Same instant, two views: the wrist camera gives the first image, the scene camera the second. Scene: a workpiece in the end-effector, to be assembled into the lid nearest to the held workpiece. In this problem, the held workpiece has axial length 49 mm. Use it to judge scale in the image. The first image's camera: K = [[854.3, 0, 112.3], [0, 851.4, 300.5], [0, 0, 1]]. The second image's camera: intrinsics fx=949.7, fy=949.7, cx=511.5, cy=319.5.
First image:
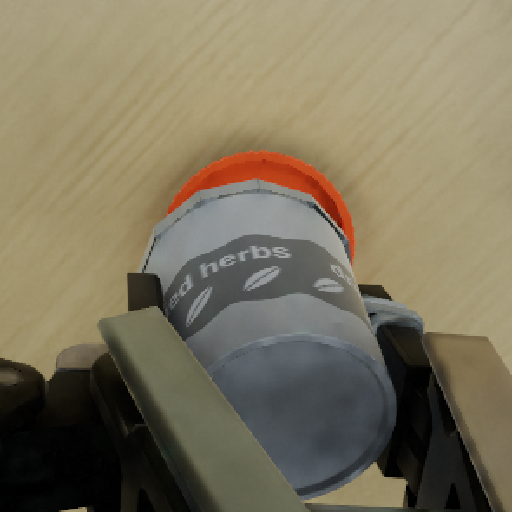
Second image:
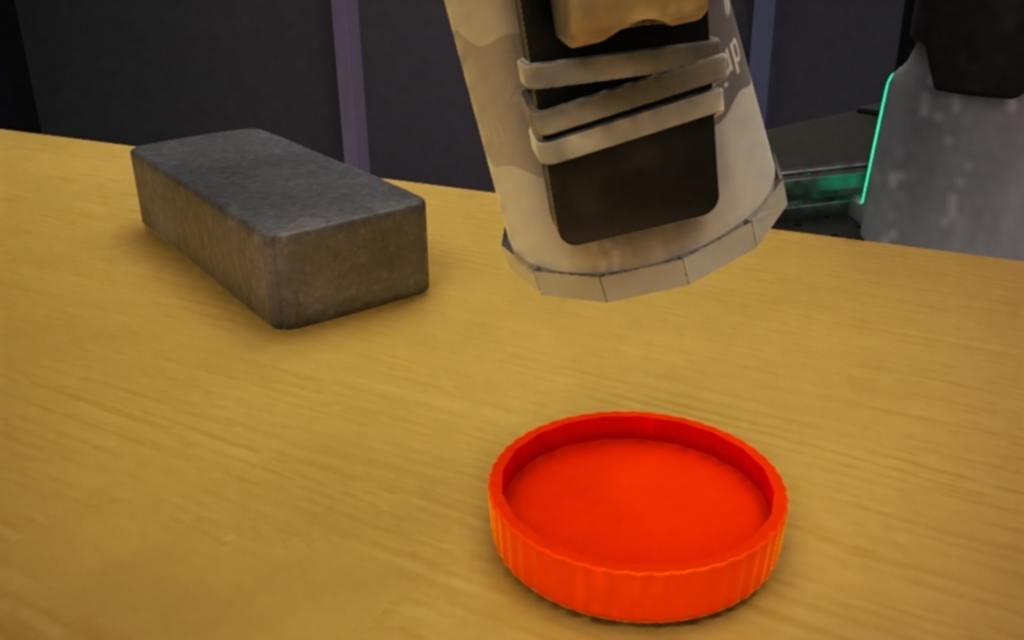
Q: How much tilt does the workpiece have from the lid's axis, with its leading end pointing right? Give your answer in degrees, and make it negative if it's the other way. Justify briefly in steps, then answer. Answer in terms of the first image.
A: Leading end at (242, 276)
30 mm back along its center line: (266, 357)
If it were straight, that would be at (249, 309)
The difference has a component of 19.4 px right
At about 5.54 px/mm, that's 19.4 / 5.54 = 3.5 mm
Its back end leans asin(3.5 / 30) = 7° that way, so its leading end points left
Answer: -7

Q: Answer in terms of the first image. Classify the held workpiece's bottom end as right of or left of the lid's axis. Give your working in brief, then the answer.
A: Leading end at (242, 276), lid at (256, 248)
Gap along the axis ≈ 45.7 mm
Pushed straight in, it lands at (235, 243)
Its miss has a component of 21.4 px left
Scale that way ≈ 3.79 px/mm
Offset = 21.4 / 3.79 = 5.6 mm
Answer: left

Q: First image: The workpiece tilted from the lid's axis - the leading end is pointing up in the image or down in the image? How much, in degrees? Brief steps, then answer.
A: Leading end at (242, 276)
30 mm back along its center line: (266, 357)
If it were straight, that would be at (249, 309)
The difference has a component of 50.8 px down in the image
At about 5.28 px/mm, that's 50.8 / 5.28 = 9.6 mm
Its back end leans asin(9.6 / 30) = 19° that way, so its leading end points up in the image
Answer: up, 19°

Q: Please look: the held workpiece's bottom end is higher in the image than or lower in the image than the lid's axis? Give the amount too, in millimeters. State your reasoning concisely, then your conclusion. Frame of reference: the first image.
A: Leading end at (242, 276), lid at (256, 248)
Gap along the axis ≈ 45.7 mm
Pushed straight in, it lands at (235, 243)
Its miss has a component of 4.8 px up in the image
Scale that way ≈ 3.7 px/mm
Offset = 4.8 / 3.7 = 1.3 mm
Answer: higher, 1.3 mm

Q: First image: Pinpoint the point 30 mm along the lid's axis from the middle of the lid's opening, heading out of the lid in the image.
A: (264, 269)

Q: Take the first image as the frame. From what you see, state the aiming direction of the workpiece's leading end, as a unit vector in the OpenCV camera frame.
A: [-0.02, -0.52, 0.85]

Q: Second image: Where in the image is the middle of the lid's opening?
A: (635, 481)

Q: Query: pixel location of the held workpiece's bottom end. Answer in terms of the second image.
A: (642, 219)

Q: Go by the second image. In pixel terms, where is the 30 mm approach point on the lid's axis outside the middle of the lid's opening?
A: (642, 322)

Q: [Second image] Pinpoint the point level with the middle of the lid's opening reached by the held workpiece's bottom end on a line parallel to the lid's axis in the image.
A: (632, 463)

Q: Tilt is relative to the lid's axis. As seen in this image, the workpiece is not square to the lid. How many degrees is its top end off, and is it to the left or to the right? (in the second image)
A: 15 degrees, to the left

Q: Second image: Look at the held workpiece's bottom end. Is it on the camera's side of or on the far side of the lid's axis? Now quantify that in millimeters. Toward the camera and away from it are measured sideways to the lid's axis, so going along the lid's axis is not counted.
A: far side, 5.7 mm

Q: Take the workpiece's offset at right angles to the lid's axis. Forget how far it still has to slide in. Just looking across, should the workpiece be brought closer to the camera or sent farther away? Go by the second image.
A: closer
